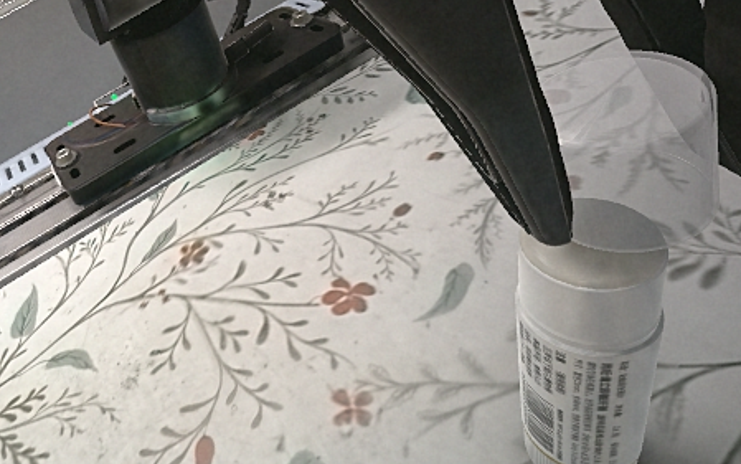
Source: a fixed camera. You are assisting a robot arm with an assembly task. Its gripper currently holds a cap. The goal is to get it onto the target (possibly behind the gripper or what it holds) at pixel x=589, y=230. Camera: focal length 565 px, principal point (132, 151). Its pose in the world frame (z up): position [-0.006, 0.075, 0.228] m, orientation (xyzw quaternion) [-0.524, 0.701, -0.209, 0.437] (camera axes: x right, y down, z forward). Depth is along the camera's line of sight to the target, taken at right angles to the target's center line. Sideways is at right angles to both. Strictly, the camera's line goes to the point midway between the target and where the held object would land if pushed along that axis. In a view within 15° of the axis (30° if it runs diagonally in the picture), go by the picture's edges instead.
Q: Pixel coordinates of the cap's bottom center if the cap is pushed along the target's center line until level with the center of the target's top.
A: (617, 221)
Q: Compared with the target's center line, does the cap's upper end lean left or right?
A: left
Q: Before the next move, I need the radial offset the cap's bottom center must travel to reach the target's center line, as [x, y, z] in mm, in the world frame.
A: [0.0, 5.3, 0.0]
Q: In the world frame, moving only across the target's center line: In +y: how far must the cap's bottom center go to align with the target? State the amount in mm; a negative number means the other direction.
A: 5.3
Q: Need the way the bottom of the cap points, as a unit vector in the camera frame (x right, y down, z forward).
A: [0.52, 0.69, 0.50]
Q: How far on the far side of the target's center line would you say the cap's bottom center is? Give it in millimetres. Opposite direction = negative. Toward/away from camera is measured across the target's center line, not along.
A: 3.3
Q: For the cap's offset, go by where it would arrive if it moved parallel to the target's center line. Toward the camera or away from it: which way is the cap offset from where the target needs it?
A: Away
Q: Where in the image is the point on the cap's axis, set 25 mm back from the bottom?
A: (607, 98)
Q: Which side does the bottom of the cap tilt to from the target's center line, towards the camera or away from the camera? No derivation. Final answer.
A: away
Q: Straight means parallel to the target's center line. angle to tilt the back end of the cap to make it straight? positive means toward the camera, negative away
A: -5°
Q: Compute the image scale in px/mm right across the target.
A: 6.6
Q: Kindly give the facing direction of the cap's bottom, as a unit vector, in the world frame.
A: [0.00, -0.14, -0.99]
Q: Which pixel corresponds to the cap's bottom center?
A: (620, 196)
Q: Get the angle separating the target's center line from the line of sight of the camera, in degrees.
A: 43 degrees
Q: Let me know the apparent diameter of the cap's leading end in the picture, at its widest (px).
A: 183 px
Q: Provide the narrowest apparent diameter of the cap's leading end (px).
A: 105 px
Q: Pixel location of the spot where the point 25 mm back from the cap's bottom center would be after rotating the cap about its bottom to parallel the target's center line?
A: (629, 89)
